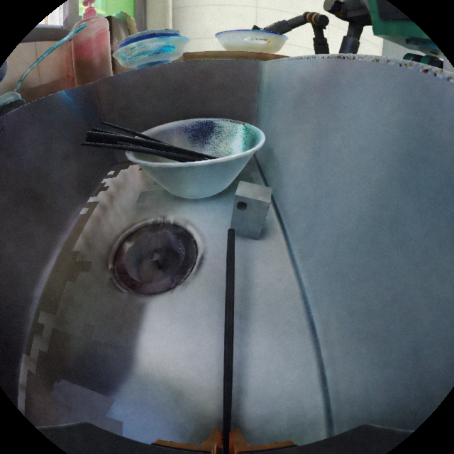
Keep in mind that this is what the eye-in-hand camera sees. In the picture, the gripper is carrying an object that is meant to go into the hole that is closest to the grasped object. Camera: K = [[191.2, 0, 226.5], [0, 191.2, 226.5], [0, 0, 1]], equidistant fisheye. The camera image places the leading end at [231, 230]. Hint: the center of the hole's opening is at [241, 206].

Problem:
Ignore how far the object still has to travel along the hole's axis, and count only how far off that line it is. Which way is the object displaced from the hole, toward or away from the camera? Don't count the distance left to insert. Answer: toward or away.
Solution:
away

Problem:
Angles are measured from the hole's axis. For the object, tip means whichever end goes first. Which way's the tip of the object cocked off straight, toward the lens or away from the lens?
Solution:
Toward

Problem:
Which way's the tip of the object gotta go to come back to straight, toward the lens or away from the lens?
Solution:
Away
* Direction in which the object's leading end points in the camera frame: [0.02, -0.80, 0.60]
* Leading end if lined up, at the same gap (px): [236, 224]
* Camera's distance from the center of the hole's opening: 19.7 cm

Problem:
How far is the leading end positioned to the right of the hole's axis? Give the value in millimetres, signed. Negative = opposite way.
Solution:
-3
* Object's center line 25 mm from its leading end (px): [230, 253]
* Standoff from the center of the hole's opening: 27 mm
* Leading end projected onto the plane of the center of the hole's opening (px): [236, 212]

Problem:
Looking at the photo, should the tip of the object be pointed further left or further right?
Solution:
It should be pointed further right.

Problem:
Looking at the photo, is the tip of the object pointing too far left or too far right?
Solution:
It's pointing too far left.
